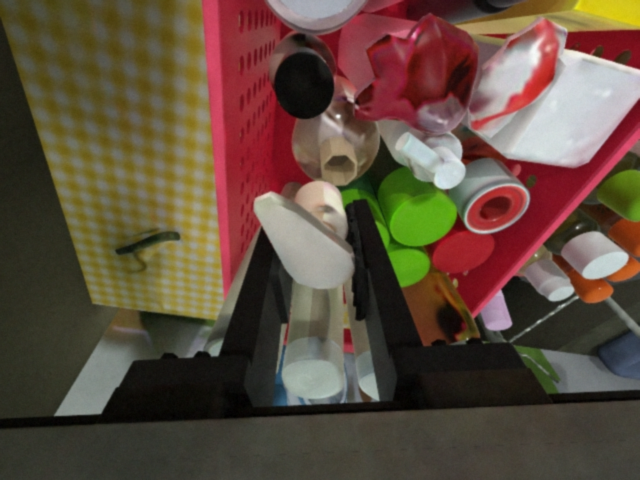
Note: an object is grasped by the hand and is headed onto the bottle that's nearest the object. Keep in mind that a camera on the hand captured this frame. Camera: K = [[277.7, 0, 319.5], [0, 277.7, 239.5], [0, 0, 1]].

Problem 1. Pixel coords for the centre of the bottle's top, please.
[339, 169]

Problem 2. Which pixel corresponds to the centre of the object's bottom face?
[318, 202]

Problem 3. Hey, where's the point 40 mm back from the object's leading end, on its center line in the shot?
[322, 258]

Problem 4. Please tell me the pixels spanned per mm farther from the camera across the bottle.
1.7

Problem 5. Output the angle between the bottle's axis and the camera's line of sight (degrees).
27 degrees

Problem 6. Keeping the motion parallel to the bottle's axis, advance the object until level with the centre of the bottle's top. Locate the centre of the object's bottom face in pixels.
[317, 185]

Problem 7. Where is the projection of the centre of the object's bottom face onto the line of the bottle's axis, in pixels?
[342, 185]

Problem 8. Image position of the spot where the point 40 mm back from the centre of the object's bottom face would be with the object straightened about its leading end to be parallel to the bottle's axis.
[321, 258]

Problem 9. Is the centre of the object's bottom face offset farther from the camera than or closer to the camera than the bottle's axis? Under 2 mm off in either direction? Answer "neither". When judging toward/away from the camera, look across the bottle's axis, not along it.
farther

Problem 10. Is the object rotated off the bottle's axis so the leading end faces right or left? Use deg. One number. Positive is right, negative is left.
0

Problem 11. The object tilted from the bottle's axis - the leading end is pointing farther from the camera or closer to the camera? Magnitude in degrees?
0 degrees

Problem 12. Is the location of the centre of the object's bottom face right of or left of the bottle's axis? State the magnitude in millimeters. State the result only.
left, 13 mm

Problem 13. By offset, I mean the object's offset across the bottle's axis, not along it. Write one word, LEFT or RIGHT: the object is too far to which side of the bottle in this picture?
LEFT
